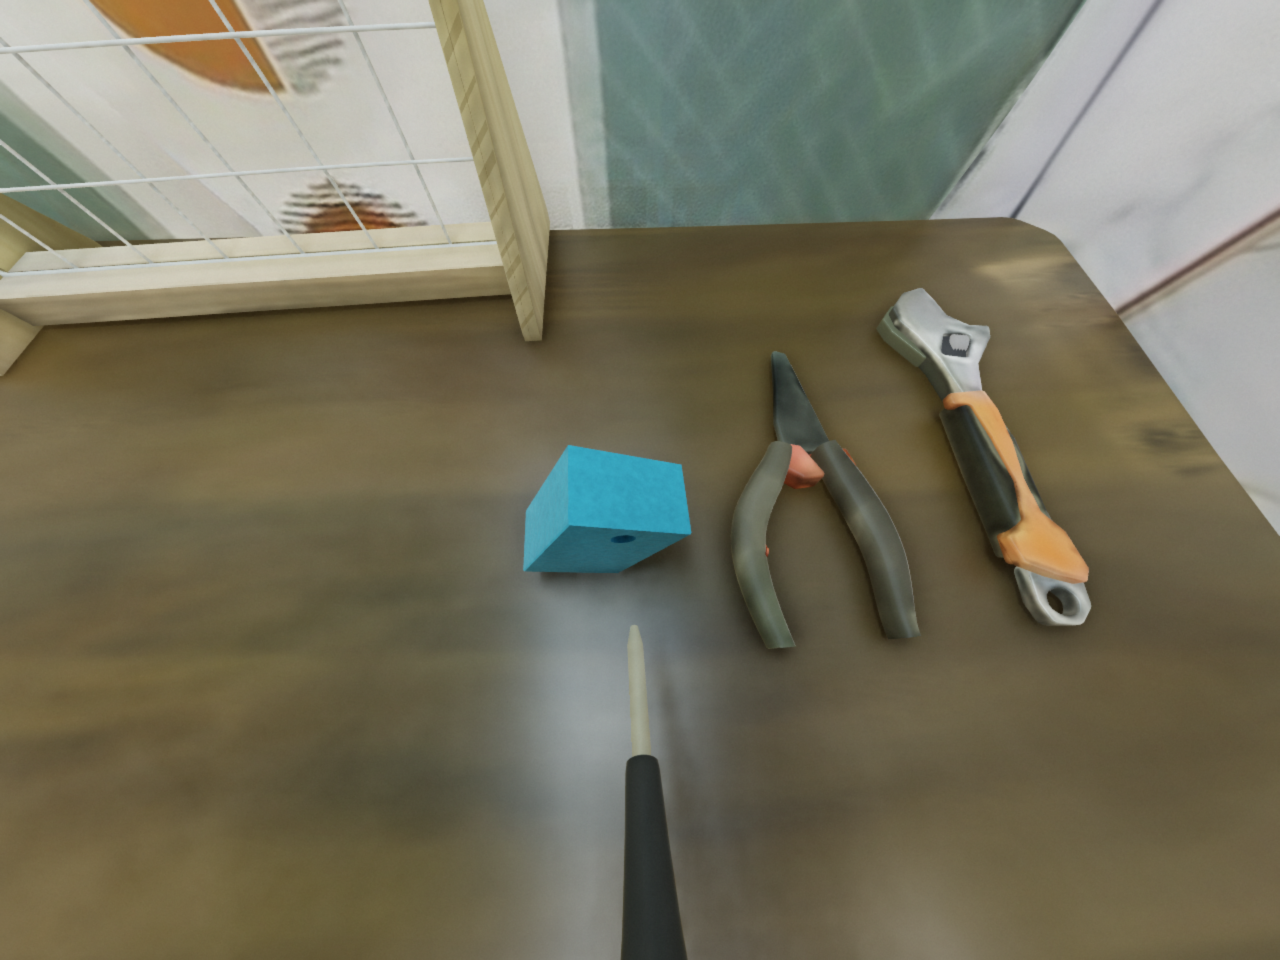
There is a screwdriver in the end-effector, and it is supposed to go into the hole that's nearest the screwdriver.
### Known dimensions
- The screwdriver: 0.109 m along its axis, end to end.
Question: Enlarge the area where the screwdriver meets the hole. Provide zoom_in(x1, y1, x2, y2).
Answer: zoom_in(490, 480, 780, 770)
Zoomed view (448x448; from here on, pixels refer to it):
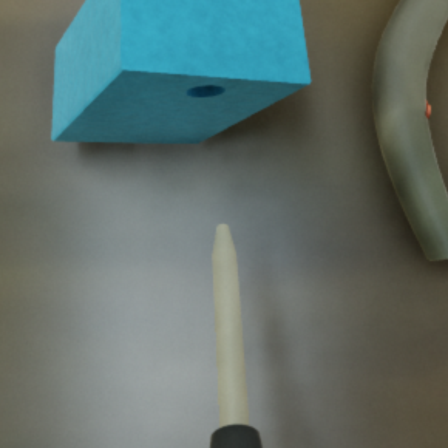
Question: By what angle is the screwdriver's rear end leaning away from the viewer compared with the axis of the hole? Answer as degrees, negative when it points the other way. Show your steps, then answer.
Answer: If it were straight, the screwdriver would be seen about 86° from end-on
It's seen about 60° from end-on
Its rear end leans 86 - 60 = 26° toward the viewer, so its leading end points away from the viewer
So: -26
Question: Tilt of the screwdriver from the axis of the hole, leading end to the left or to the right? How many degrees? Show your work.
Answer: Leading end at (222, 226)
30 mm back along its center line: (232, 398)
If it were straight, that would be at (235, 404)
The difference has a component of 2.7 px to the left
At about 5.86 px/mm, that's 2.7 / 5.86 = 0.5 mm
Its rear end leans asin(0.5 / 30) = 1° that way, so its leading end points to the right
So: Right, 1 degree
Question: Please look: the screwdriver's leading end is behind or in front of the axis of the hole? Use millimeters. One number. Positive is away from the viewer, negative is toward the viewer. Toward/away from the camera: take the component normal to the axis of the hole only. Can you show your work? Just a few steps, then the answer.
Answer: Leading end at (222, 226), hole at (205, 91)
Gap along the axis ≈ 29.4 mm
Pushed straight in, it lands at (212, 86)
Its miss has a component of 4.9 px toward the viewer
Scale that way ≈ 1.29 px/mm
Offset = 4.9 / 1.29 = 3.8 mm
So: -3.8
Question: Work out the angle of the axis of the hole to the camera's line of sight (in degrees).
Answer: 74 degrees
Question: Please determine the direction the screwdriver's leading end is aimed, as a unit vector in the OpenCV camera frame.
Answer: [-0.07, -0.63, 0.77]
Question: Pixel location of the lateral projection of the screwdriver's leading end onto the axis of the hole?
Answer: (214, 229)
